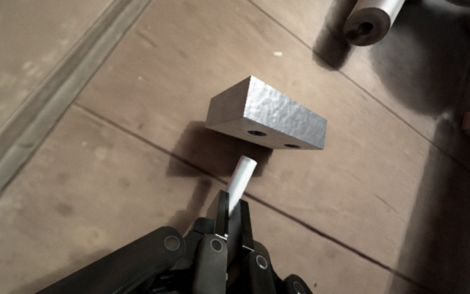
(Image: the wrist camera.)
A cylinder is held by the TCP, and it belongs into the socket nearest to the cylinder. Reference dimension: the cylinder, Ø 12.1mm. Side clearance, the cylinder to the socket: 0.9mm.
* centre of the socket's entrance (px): (257, 133)
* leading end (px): (249, 159)
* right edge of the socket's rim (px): (267, 135)
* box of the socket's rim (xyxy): [247, 130, 267, 136]
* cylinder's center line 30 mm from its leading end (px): (231, 197)
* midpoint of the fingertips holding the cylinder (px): (226, 205)
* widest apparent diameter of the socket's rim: 20 px
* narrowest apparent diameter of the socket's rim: 4 px
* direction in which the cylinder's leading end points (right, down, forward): [0.44, -0.89, 0.11]
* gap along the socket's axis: 18.5 mm
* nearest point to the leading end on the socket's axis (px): (252, 159)
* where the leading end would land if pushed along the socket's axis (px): (254, 134)

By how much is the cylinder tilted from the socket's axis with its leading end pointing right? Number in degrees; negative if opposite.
15

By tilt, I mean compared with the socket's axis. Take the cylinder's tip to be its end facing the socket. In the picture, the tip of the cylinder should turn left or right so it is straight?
left

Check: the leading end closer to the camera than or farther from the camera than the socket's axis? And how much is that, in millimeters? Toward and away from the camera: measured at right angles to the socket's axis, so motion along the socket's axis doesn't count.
Unclear from this view: somewhere between 4.0 mm closer and 9.0 mm farther. A closer look or another angle would help.
